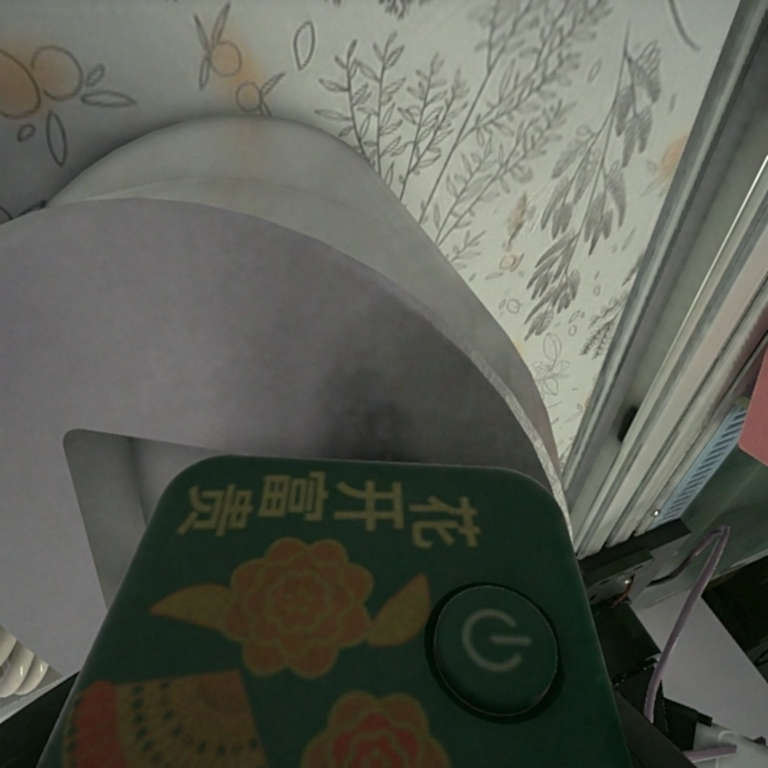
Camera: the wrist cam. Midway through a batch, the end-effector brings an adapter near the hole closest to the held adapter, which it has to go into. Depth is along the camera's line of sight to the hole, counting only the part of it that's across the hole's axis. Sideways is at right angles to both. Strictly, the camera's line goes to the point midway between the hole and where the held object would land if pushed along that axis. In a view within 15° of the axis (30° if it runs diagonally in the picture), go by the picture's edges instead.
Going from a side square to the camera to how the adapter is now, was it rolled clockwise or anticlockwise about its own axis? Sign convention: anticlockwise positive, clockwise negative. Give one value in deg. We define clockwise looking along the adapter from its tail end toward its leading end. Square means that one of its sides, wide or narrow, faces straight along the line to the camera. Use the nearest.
2

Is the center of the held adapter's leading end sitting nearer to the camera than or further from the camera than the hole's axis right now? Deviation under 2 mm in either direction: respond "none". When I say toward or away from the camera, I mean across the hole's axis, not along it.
nearer

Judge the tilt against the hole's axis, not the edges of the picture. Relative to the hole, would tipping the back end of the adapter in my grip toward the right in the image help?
No

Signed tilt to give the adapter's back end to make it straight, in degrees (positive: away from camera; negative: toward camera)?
-8°
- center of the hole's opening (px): x=211, y=559
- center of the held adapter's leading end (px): x=364, y=557
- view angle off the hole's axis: 52°
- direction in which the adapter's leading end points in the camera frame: [0.04, -0.63, 0.78]
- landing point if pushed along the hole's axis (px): x=373, y=527
